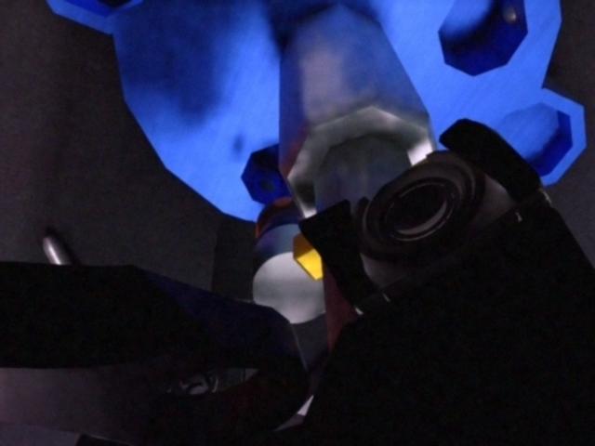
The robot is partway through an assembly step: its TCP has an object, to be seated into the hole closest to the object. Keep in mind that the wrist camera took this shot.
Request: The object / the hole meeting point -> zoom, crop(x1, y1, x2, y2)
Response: crop(190, 60, 470, 340)
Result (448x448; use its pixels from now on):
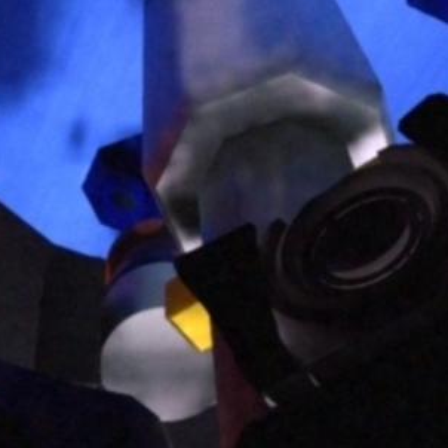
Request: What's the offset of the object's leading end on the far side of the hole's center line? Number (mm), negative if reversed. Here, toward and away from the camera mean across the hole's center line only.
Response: +11.5
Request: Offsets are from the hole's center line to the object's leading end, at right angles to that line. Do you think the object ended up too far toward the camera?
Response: No
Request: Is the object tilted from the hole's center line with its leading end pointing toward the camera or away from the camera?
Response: away
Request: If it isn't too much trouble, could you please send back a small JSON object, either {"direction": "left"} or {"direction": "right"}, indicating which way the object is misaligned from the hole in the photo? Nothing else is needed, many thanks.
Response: {"direction": "right"}
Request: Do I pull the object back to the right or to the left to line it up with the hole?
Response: left
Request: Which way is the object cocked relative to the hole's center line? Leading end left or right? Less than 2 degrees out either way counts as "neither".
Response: neither
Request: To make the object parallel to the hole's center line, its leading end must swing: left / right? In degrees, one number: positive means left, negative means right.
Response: -1
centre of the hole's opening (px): [143, 187]
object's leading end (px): [160, 264]
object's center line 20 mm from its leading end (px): [163, 324]
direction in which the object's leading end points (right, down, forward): [-0.04, -0.43, 0.90]
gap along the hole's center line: 5.5 mm
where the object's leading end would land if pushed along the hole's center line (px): [159, 245]
